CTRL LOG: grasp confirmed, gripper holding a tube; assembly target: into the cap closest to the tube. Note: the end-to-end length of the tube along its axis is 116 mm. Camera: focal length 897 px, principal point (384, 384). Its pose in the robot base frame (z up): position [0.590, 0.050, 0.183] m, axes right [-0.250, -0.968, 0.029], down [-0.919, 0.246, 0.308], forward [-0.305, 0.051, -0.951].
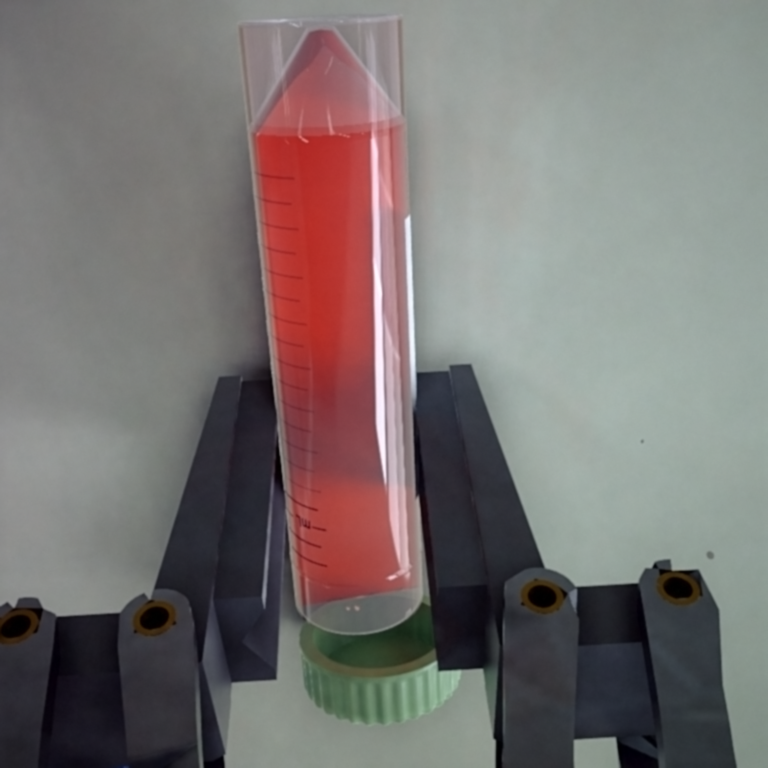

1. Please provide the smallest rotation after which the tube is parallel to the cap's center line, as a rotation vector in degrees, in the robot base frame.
[1, 7, 1]
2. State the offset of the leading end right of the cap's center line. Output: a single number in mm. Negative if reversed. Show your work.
Leading end at (359, 594), cap at (378, 629)
Gap along the axis ≈ 6.2 mm
Pushed straight in, it lands at (361, 620)
Its miss has a component of 16.9 px left
Scale that way ≈ 4.64 px/mm
Offset = 16.9 / 4.64 = 3.6 mm
Final answer: -3.6
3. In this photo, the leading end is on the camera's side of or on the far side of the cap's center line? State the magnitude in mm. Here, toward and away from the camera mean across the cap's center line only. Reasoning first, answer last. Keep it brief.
Leading end at (359, 594), cap at (378, 629)
Gap along the axis ≈ 6.2 mm
Pushed straight in, it lands at (361, 620)
Its miss has a component of 11.1 px away from the camera
Scale that way ≈ 2.52 px/mm
Offset = 11.1 / 2.52 = 4.4 mm
Final answer: Far side, 4.4 mm
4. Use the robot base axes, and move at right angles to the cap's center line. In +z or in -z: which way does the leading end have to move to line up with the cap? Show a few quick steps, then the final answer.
Move right ≈ 3.6 mm, along [-0.19, -0.98, -0.03]
Move away from the camera ≈ -4.4 mm, along [-0.02, 0.03, -1.00]
z: 3.6 × -0.03 + -4.4 × -1.0 = 4.3 mm
Final answer: +z
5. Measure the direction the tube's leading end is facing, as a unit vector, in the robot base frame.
[-0.97, 0.20, -0.11]
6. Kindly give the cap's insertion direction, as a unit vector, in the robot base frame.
[-0.98, 0.19, 0.02]
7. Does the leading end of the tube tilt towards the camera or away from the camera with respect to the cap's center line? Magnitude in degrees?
Away, 7°
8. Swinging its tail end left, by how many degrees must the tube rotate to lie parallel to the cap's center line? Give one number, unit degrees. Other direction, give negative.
1
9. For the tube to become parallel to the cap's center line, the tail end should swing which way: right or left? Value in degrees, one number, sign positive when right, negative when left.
-1
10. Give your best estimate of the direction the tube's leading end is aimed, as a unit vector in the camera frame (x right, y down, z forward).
[0.04, 0.91, 0.41]
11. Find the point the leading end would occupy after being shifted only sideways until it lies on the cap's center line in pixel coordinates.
(377, 604)
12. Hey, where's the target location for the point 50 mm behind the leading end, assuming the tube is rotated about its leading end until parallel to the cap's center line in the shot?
(341, 373)
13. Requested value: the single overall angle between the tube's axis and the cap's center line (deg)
7°
